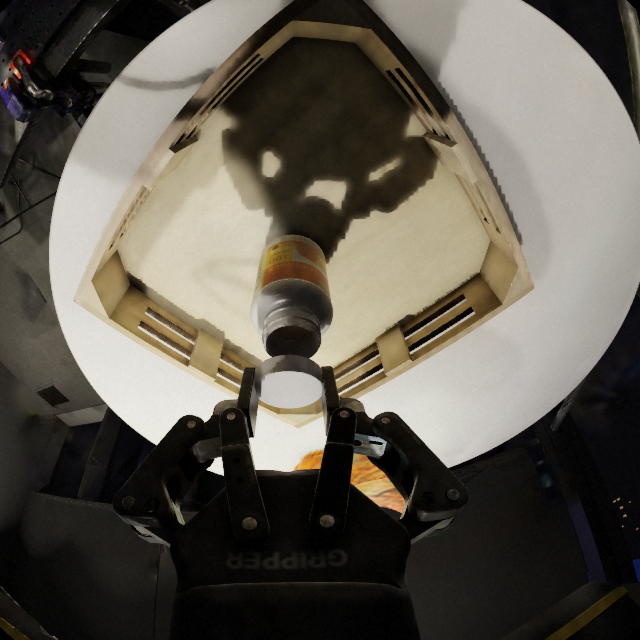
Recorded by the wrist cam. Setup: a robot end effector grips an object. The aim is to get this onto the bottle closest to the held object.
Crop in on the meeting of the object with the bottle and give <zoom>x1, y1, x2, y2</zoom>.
<zoom>230, 270, 360, 400</zoom>
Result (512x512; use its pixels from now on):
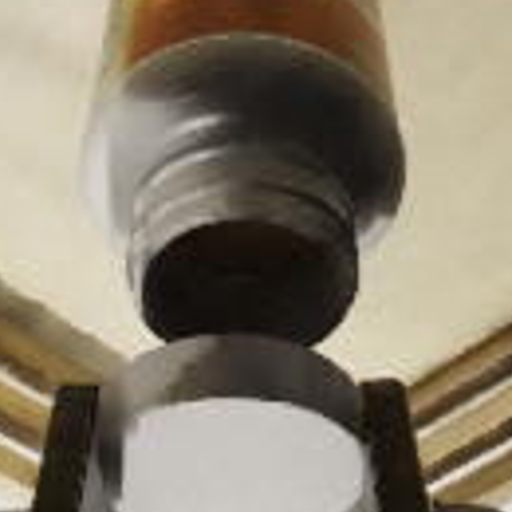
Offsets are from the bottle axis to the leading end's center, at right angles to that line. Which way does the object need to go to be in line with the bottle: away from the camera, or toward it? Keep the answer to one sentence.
It needs to go toward the camera.
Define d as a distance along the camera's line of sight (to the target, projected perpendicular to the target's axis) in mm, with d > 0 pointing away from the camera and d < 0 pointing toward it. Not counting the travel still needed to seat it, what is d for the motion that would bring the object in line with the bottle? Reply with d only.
-8.0
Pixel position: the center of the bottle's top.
(242, 294)
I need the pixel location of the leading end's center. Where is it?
(231, 418)
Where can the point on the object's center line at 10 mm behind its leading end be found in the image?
(232, 473)
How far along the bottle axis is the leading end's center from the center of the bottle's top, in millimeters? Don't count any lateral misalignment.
18.4 mm
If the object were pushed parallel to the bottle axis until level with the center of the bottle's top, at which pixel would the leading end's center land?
(232, 328)
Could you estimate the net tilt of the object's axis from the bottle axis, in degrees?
3
